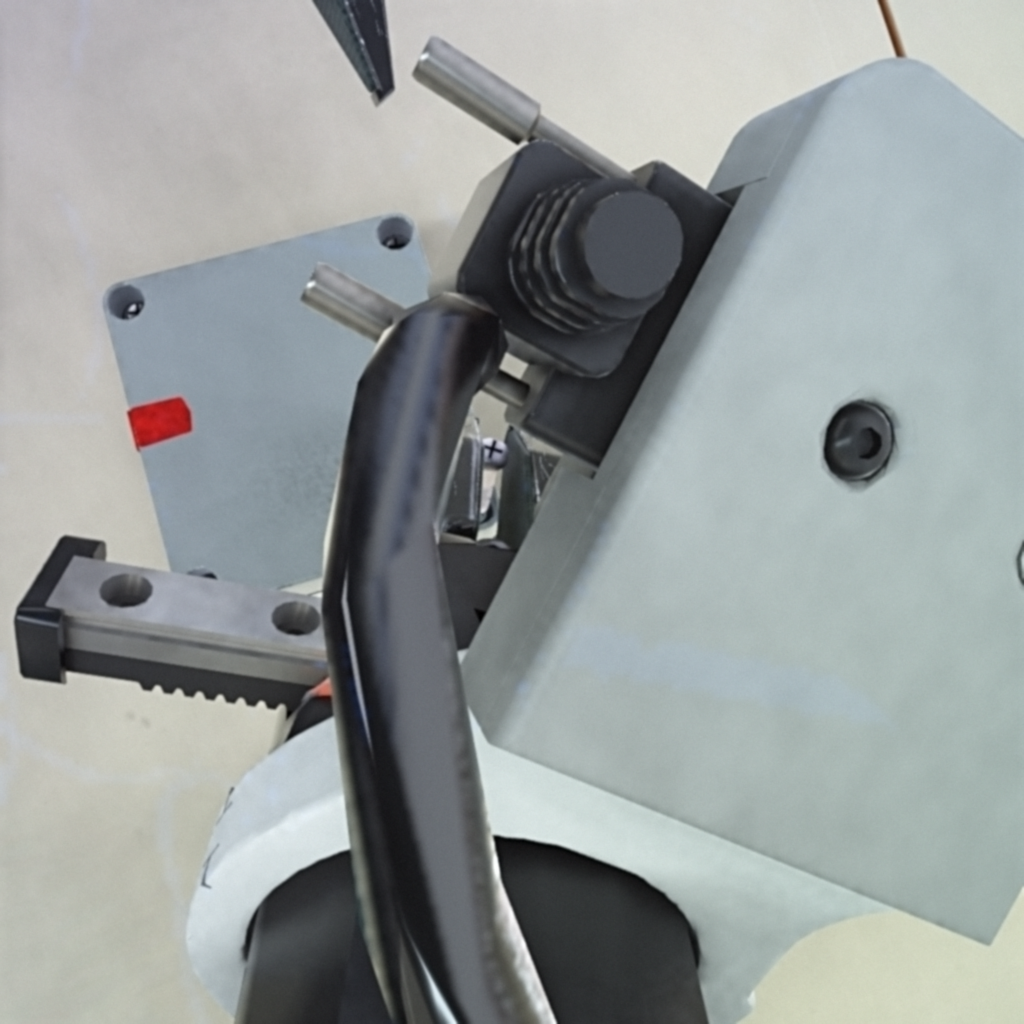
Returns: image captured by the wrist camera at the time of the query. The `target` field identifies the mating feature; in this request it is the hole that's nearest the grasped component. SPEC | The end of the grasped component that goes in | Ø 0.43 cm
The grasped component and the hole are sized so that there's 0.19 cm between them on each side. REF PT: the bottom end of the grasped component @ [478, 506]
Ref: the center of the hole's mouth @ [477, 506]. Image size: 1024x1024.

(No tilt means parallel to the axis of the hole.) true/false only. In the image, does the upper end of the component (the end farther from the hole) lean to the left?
false

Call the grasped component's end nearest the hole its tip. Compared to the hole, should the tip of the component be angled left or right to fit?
Right.
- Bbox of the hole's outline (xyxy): [459, 488, 495, 524]
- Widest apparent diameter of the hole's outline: 37 px
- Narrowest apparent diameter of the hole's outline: 36 px

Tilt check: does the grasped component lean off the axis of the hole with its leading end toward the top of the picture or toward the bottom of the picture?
Down

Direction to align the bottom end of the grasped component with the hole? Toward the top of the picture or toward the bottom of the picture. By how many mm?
0.4 mm up
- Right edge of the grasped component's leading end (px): [487, 507]
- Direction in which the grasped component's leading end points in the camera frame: [-0.15, 0.48, 0.87]
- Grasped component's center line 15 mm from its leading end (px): [486, 472]
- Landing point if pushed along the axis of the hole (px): [478, 508]
